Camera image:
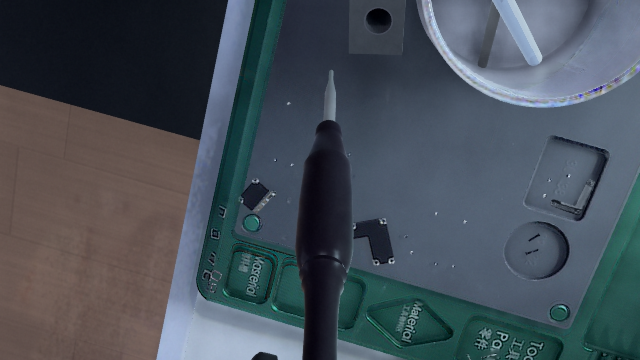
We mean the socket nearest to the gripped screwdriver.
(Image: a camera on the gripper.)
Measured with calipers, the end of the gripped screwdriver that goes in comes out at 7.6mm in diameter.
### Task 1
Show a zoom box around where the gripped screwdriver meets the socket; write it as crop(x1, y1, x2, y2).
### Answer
crop(230, 0, 400, 170)
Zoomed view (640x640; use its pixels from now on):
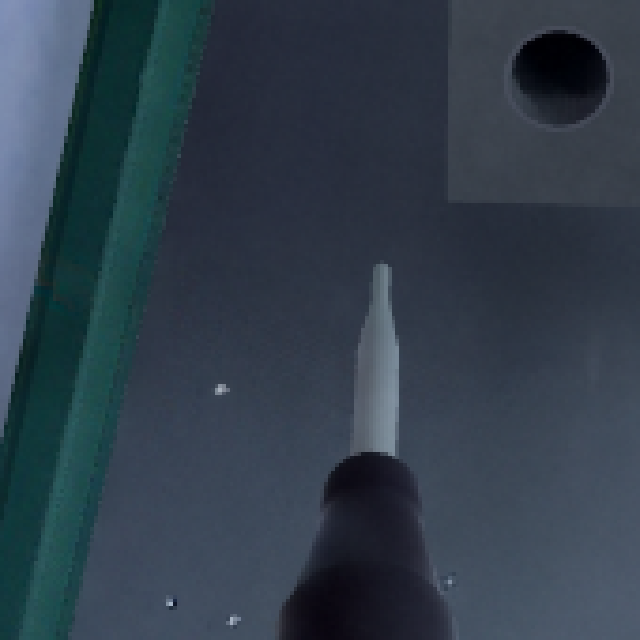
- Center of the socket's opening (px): (558, 79)
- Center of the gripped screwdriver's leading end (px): (381, 264)
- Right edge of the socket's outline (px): (607, 87)
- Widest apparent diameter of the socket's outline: 100 px
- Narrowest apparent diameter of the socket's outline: 95 px
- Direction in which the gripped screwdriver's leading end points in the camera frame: [0.03, -0.62, 0.78]
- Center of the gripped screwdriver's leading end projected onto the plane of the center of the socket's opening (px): (394, 208)
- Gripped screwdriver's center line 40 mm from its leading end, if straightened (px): (323, 518)
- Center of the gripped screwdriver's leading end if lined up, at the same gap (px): (553, 131)
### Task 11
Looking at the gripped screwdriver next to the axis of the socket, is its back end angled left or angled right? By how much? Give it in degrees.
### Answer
Right, 5.0°
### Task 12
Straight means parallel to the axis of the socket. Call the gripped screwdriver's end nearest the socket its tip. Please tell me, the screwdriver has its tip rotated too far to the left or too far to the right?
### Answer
Too far to the left.
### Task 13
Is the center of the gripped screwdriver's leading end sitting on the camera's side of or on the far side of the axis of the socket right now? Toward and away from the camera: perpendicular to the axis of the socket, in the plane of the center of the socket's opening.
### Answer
Far side
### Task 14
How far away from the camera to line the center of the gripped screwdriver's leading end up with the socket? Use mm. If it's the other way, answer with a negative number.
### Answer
-14.2
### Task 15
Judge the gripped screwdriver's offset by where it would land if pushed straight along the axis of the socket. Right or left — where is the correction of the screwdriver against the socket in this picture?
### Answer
Right
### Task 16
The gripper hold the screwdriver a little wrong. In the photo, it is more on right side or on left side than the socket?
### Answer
Left side
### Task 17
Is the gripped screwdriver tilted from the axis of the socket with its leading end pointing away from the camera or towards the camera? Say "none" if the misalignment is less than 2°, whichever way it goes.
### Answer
none
